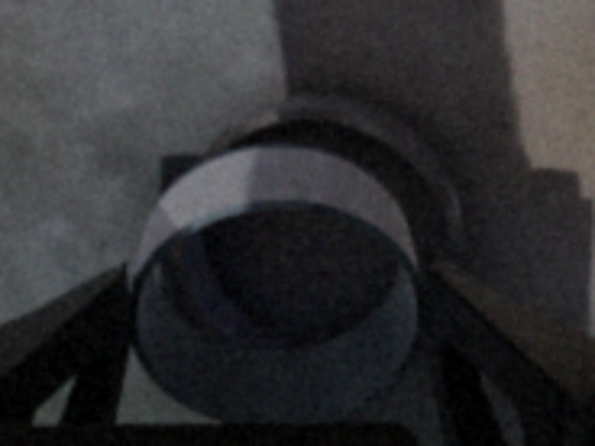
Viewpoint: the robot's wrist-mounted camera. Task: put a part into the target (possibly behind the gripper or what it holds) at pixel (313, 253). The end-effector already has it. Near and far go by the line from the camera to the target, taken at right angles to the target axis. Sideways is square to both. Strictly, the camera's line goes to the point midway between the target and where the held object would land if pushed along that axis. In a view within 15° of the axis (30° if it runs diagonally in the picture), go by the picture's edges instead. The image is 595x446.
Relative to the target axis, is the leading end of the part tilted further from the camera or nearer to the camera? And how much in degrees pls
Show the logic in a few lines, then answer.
Leading end at (276, 256)
20 mm back along its center line: (278, 324)
If it were straight, that would be at (257, 299)
The difference has a component of 17.5 px further from the camera
At about 4.58 px/mm, that's 17.5 / 4.58 = 3.8 mm
Its tail end leans asin(3.8 / 20) = 11° that way, so its leading end points nearer to the camera
Answer: 11 deg nearer
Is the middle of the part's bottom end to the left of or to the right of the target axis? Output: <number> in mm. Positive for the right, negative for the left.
-7.7
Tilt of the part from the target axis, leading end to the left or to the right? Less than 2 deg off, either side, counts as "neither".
Left
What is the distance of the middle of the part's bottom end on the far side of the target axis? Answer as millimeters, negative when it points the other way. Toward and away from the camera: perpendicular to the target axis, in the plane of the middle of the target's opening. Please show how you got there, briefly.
Leading end at (276, 256), target at (313, 253)
Gap along the axis ≈ 16.6 mm
Pushed straight in, it lands at (289, 227)
Its miss has a component of 14.0 px nearer to the camera
Scale that way ≈ 3.8 px/mm
Offset = 14.0 / 3.8 = 3.7 mm
Answer: -3.7
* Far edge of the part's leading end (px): (233, 351)
